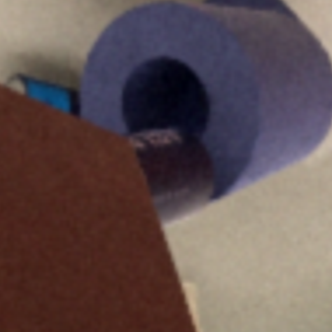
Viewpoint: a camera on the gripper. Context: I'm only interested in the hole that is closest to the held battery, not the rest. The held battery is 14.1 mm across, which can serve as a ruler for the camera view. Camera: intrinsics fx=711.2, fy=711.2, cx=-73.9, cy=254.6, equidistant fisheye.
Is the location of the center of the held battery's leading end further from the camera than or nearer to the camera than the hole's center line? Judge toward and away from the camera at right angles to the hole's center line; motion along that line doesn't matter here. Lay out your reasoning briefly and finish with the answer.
Leading end at (175, 174), hole at (163, 107)
Gap along the axis ≈ 7.3 mm
Pushed straight in, it lands at (196, 167)
Its miss has a component of 15.6 px nearer to the camera
Scale that way ≈ 5.34 px/mm
Offset = 15.6 / 5.34 = 2.9 mm
Answer: Nearer

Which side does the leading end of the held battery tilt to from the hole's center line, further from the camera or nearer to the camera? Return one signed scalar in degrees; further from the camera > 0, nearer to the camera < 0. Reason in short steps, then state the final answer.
Leading end at (175, 174)
10 mm back along its center line: (141, 182)
If it were straight, that would be at (143, 185)
The difference has a component of 1.4 px further from the camera
At about 5.91 px/mm, that's 1.4 / 5.91 = 0.2 mm
Its back end leans asin(0.2 / 10) = 1° that way, so its leading end points nearer to the camera
Answer: -1
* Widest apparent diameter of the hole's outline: 101 px
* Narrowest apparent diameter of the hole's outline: 86 px
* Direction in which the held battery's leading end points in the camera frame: [0.76, -0.20, 0.62]
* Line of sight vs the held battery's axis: 31°
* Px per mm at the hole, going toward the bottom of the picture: 6.1
